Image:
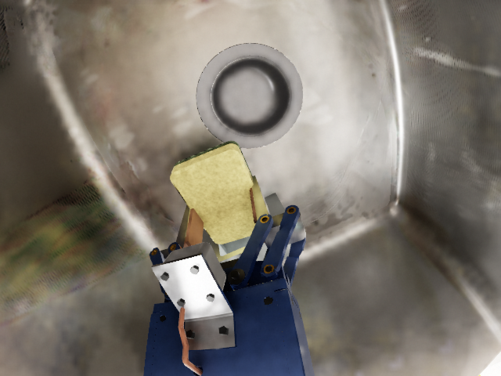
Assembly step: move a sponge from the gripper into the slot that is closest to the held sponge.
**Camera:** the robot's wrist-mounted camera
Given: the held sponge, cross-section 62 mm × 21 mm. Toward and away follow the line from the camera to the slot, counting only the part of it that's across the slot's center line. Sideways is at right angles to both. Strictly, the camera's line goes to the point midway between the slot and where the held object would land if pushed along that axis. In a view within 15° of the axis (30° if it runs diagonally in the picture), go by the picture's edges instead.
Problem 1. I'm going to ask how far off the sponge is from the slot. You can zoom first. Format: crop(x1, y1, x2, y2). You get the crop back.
crop(170, 120, 320, 270)
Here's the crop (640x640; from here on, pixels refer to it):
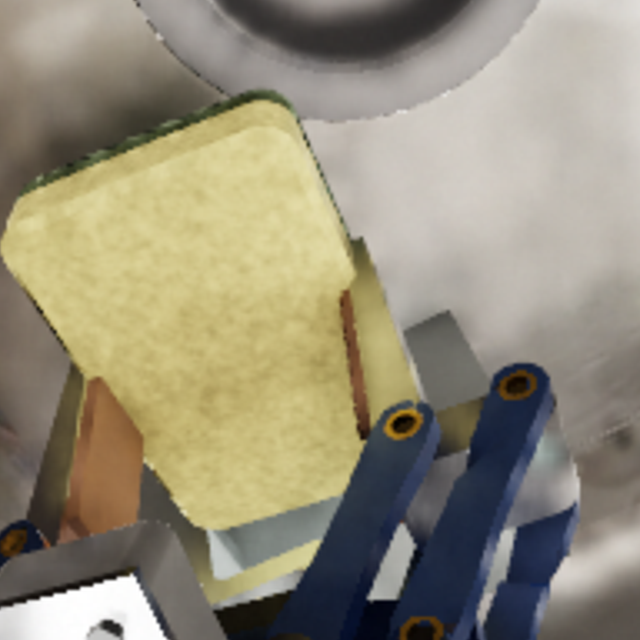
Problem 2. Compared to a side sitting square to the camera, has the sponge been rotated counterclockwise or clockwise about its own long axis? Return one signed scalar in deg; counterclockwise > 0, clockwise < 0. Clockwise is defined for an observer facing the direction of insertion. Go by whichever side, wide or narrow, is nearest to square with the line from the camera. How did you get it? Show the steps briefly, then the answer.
Across its leading end, its midline runs from (210, 507) to (422, 441)
Square to the camera, that would run from (215, 532) to (412, 418)
So it's rolled about 18° clockwise
Answer: -18
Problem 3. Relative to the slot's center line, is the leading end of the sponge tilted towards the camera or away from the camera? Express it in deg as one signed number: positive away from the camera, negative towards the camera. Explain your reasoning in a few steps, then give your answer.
Leading end at (313, 475)
50 mm back along its center line: (229, 330)
If it were straight, that would be at (222, 325)
The difference has a component of 7.8 px towards the camera
At about 2.31 px/mm, that's 7.8 / 2.31 = 3.4 mm
Its tail end leans asin(3.4 / 50) = 4° that way, so its leading end points away from the camera
Answer: 4
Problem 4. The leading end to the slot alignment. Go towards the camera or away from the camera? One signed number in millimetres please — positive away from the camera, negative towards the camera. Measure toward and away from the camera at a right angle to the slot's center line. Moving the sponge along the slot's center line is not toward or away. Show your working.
Leading end at (313, 475), slot at (326, 499)
Gap along the axis ≈ 3.3 mm
Pushed straight in, it lands at (319, 484)
Its miss has a component of 16.5 px away from the camera
Scale that way ≈ 2.67 px/mm
Offset = 16.5 / 2.67 = 6.2 mm
Answer: -6.2
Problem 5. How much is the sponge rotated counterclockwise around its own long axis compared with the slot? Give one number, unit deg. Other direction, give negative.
-8
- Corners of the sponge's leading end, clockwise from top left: (210, 478), (416, 413), (429, 470), (209, 537)
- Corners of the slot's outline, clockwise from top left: (206, 518), (433, 416), (460, 475), (214, 583)
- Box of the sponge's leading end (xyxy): [209, 413, 429, 537]
